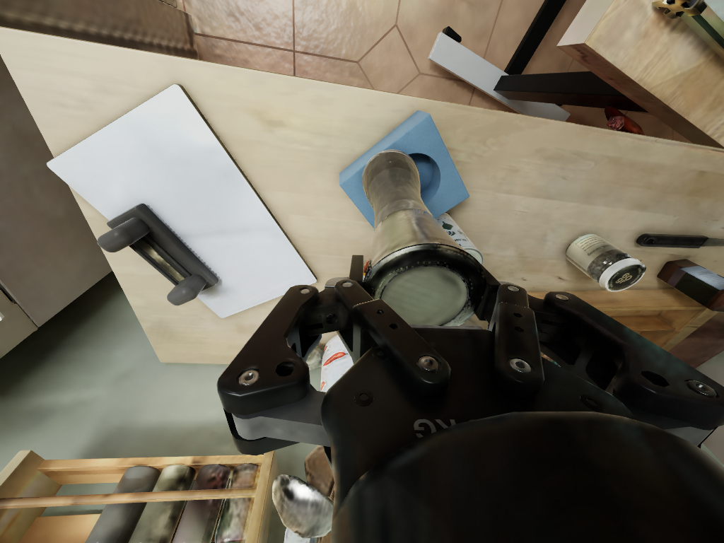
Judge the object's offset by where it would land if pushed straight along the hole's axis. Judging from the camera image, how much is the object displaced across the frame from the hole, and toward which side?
30.7 mm toward the left
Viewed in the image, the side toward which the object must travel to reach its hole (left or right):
Right
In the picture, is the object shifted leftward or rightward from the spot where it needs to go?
It's shifted leftward.
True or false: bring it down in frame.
True
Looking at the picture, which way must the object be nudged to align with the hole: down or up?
Down
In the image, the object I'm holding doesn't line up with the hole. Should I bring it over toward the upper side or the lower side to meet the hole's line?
lower
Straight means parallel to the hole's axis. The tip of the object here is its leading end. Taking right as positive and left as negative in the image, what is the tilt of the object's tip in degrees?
4.0°
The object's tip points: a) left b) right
b
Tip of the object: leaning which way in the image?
Right
